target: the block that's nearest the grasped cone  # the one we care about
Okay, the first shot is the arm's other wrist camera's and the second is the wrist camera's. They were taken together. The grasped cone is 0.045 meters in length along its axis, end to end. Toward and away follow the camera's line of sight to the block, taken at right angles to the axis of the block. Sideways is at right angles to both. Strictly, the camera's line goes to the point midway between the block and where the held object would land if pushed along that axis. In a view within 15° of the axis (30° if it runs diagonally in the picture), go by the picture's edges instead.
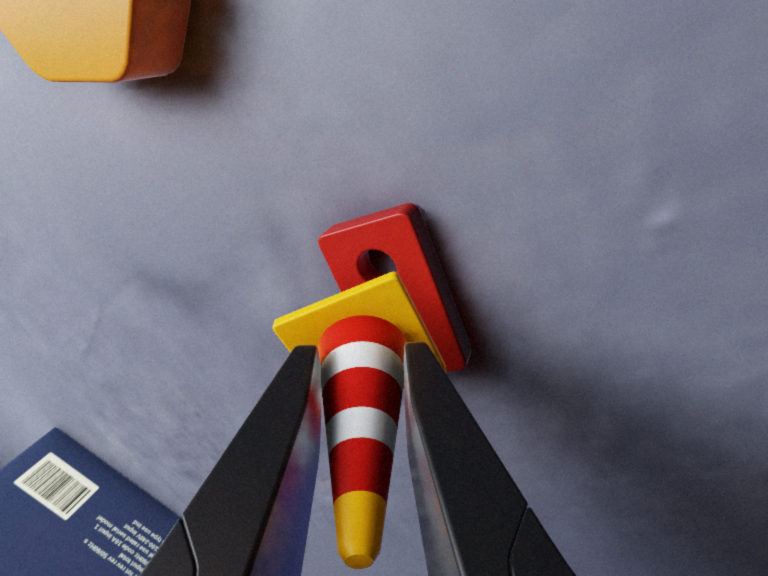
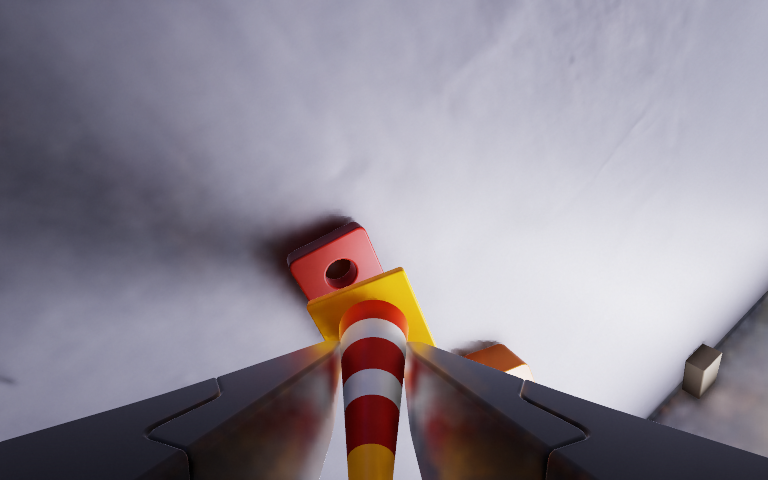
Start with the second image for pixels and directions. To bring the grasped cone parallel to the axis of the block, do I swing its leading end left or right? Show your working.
Leading end at (374,324)
30 mm back along its center line: (371,422)
If it were straight, that would be at (431,413)
The difference has a component of 54.9 px left
At about 5.52 px/mm, that's 54.9 / 5.52 = 9.9 mm
Its rear end leans asin(9.9 / 30) = 19° that way, so its leading end points right
Answer: Left
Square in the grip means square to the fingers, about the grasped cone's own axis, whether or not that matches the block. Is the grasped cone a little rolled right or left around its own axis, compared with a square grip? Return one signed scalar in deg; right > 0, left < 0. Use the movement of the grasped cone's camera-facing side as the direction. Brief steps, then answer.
Across its leading end, its midline runs from (329,340) to (420,307)
Square in the fingers, that would run from (324,323) to (423,324)
So it's rolled about 24° left
Answer: -24
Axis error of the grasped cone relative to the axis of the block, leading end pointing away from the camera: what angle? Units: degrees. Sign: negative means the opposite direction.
12
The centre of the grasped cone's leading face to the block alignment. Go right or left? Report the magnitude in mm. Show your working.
Leading end at (374,324), block at (354,297)
Gap along the axis ≈ 16.0 mm
Pushed straight on, it lands at (356,296)
Its miss has a component of 2.1 px right
Scale that way ≈ 3.08 px/mm
Offset = 2.1 / 3.08 = 0.7 mm
Answer: Left, 0.7 mm
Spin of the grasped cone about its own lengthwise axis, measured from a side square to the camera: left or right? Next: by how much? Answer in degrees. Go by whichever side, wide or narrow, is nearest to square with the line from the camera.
Left, 24°
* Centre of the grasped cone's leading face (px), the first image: (363,343)
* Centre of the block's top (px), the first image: (391,304)
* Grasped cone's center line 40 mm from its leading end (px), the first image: (359,529)
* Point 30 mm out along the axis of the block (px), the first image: (337,387)
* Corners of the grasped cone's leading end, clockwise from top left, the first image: (272,319), (396,268), (446,366), (336,404)
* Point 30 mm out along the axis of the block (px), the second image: (392,359)
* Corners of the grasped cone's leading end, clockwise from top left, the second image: (306,301), (402,264), (436,345), (349,376)
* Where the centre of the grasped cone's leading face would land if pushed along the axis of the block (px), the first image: (389,304)
